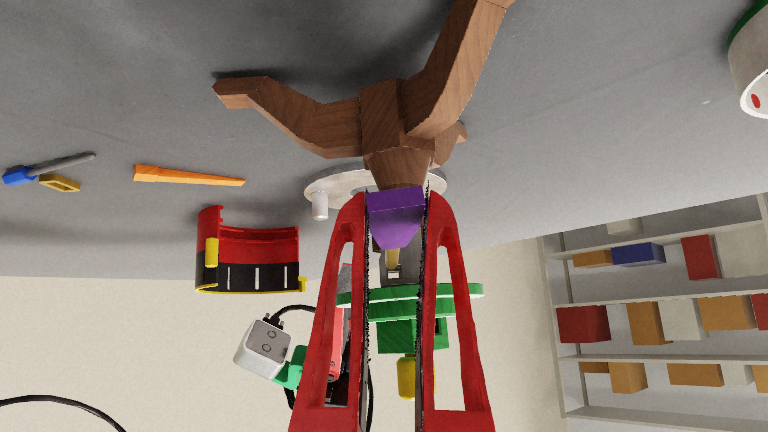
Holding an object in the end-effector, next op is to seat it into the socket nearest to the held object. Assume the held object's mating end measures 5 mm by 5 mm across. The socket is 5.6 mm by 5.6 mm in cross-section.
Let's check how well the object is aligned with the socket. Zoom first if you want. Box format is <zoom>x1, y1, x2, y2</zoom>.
<zoom>340, 200, 440, 300</zoom>
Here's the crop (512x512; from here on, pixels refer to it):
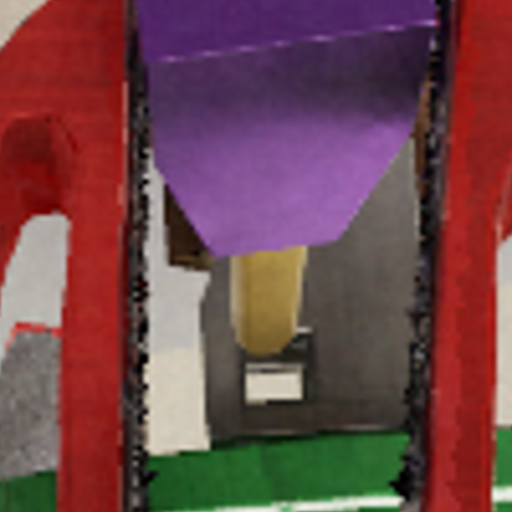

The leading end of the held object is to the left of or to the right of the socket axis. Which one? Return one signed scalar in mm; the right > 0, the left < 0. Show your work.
Leading end at (262, 327), socket at (277, 367)
Gap along the axis ≈ 10.3 mm
Pushed straight in, it lands at (260, 343)
Its miss has a component of 16.6 px to the left
Scale that way ≈ 11.4 px/mm
Offset = 16.6 / 11.4 = 1.5 mm
Final answer: -1.5

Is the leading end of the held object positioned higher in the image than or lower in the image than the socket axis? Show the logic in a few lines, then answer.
Leading end at (262, 327), socket at (277, 367)
Gap along the axis ≈ 10.3 mm
Pushed straight in, it lands at (260, 343)
Its miss has a component of 24.0 px toward the top of the picture
Scale that way ≈ 11.4 px/mm
Offset = 24.0 / 11.4 = 2.1 mm
Final answer: higher

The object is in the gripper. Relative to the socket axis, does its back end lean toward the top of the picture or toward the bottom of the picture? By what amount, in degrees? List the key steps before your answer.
Leading end at (262, 327)
50 mm back along its center line: (274, 136)
If it were straight, that would be at (271, 223)
The difference has a component of 87.7 px toward the top of the picture
At about 15.6 px/mm, that's 87.7 / 15.6 = 5.6 mm
Its back end leans asin(5.6 / 50) = 6° that way, so its leading end points toward the bottom of the picture
Final answer: 6° up
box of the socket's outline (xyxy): [242, 331, 313, 402]
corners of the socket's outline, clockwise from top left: (242, 335), (308, 331), (313, 398), (246, 402)
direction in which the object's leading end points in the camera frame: [0.00, 0.34, 0.94]
